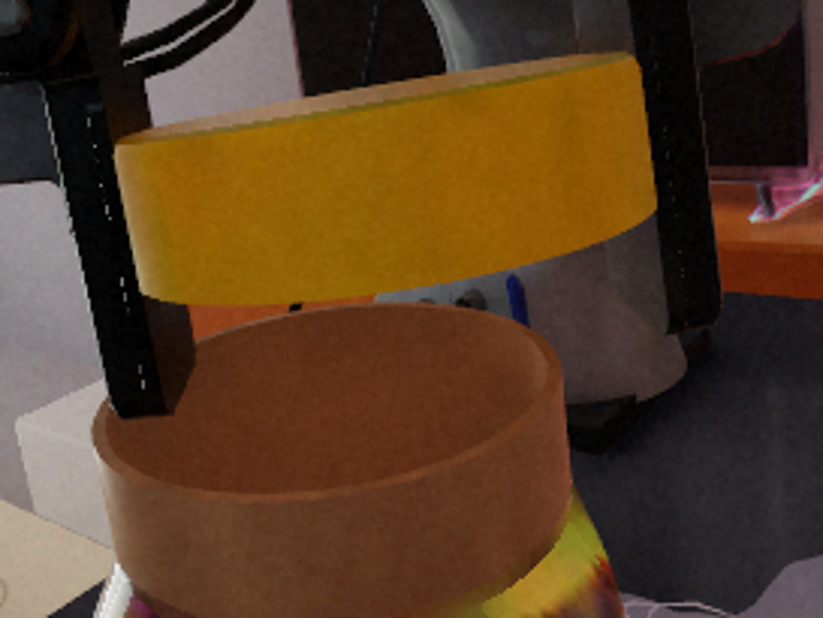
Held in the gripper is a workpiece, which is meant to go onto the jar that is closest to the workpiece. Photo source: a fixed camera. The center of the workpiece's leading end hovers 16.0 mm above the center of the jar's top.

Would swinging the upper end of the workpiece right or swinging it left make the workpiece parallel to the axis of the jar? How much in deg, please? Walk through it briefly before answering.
Bottom at (389, 230)
10 mm back along its center line: (375, 144)
If it were straight, that would be at (378, 145)
The difference has a component of 2.5 px left
At about 8.84 px/mm, that's 2.5 / 8.84 = 0.3 mm
Its upper end leans asin(0.3 / 10) = 2° that way, so its bottom points right
So: right, 2°

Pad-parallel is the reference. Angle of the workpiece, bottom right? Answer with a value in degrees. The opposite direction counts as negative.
0

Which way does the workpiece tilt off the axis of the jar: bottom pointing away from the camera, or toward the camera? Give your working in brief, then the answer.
Bottom at (389, 230)
10 mm back along its center line: (375, 144)
If it were straight, that would be at (378, 145)
The difference has a component of 0.9 px away from the camera
At about 1.37 px/mm, that's 0.9 / 1.37 = 0.7 mm
Its upper end leans asin(0.7 / 10) = 4° that way, so its bottom points toward the camera
So: toward

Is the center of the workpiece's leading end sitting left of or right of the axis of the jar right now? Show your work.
Bottom at (389, 230), jar at (324, 378)
Gap along the axis ≈ 16.0 mm
Pushed straight on, it lands at (406, 360)
Its miss has a component of 84.2 px right
Scale that way ≈ 8.51 px/mm
Offset = 84.2 / 8.51 = 9.9 mm
So: right

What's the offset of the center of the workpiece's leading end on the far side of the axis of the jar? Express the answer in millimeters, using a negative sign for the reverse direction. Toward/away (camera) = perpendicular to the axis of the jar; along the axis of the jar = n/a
2.1

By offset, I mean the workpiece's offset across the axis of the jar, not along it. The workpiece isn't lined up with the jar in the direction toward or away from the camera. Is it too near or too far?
Too far

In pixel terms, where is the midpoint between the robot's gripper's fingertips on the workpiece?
(413, 376)

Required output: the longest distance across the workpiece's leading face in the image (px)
531 px

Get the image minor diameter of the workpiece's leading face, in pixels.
97 px

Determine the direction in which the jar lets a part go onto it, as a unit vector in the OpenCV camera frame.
[0.14, 0.97, 0.20]
